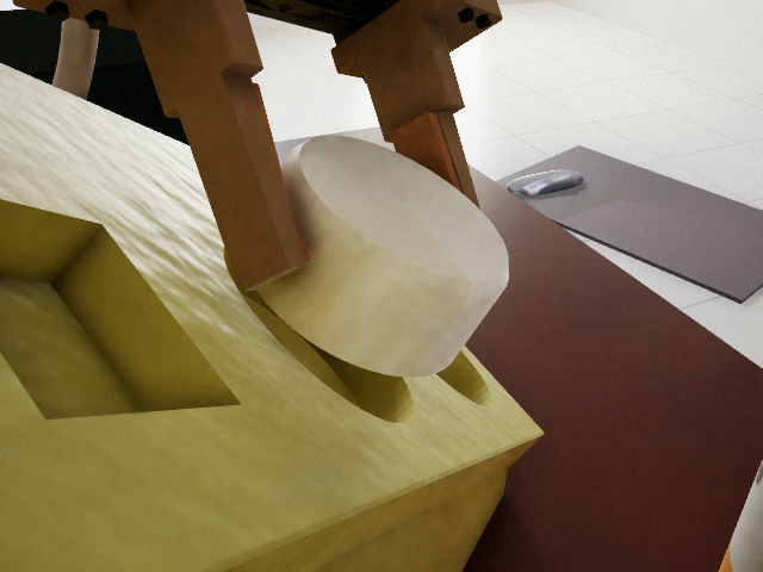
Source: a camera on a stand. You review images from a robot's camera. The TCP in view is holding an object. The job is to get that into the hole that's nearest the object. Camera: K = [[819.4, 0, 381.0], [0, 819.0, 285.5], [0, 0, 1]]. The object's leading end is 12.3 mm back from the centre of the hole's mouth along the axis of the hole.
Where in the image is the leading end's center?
(354, 290)
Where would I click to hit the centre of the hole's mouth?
(322, 327)
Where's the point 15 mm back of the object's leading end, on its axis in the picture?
(387, 235)
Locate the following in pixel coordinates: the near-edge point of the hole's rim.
(294, 357)
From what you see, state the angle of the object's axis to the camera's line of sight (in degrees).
60
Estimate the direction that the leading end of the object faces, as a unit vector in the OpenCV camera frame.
[-0.46, 0.75, 0.48]
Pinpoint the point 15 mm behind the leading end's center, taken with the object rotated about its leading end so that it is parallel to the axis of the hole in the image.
(403, 240)
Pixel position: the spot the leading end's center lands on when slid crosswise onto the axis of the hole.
(360, 288)
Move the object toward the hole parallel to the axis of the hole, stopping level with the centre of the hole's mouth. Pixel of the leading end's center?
(316, 330)
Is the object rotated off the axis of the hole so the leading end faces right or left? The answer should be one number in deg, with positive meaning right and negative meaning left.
+11
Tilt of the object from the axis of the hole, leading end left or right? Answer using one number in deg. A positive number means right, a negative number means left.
+11
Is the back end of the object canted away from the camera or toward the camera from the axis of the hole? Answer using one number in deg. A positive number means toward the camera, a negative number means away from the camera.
+18
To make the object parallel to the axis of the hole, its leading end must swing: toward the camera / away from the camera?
toward
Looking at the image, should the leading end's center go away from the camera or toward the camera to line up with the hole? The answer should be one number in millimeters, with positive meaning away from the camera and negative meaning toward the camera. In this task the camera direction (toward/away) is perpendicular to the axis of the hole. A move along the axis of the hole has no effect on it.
+5.1
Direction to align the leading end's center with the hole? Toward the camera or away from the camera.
away
